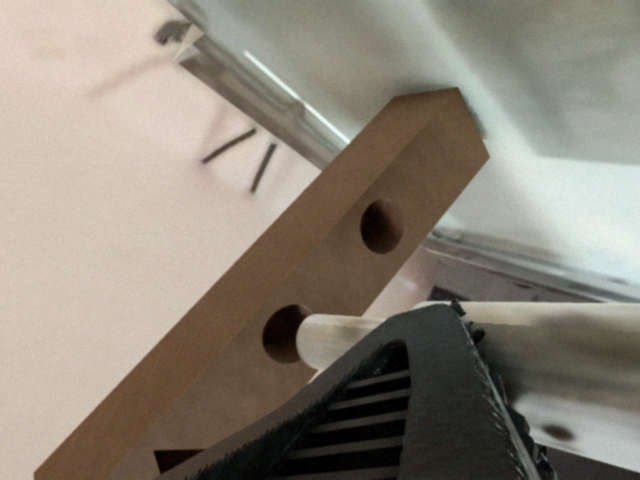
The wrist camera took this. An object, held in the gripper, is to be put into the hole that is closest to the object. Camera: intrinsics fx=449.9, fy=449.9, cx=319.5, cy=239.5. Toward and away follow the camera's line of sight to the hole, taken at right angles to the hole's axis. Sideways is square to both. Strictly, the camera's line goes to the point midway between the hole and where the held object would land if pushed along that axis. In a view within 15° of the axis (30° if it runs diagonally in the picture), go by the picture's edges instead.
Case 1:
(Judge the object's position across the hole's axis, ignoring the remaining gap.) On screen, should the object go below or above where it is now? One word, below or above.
below
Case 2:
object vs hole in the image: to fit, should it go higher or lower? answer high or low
low
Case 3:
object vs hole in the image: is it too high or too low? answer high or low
high
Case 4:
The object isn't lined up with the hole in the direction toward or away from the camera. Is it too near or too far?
Too near
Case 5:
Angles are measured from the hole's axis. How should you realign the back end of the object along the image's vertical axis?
Tilt it down
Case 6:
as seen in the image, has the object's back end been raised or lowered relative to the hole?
it's been raised.
